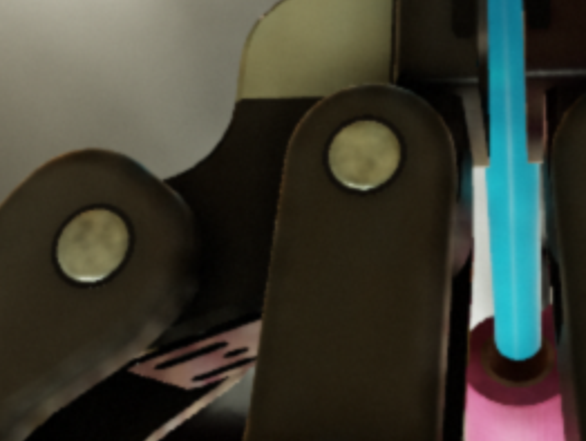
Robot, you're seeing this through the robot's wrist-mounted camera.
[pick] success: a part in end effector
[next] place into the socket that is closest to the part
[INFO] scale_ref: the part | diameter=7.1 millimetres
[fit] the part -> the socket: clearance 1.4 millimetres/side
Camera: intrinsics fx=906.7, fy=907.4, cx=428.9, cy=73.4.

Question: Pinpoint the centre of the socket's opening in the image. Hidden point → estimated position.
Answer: (517, 356)
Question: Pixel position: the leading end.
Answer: (518, 341)
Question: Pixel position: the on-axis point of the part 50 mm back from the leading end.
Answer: (509, 99)
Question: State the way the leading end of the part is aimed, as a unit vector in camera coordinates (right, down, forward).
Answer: [0.08, 0.78, 0.62]
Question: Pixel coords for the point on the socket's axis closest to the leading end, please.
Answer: (517, 340)
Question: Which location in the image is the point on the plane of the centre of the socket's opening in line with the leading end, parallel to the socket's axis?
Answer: (518, 357)
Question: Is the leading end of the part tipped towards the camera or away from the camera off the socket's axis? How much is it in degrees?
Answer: away, 5°
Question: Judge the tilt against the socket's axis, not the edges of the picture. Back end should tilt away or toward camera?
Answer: away
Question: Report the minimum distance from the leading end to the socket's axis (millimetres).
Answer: 0.2 mm
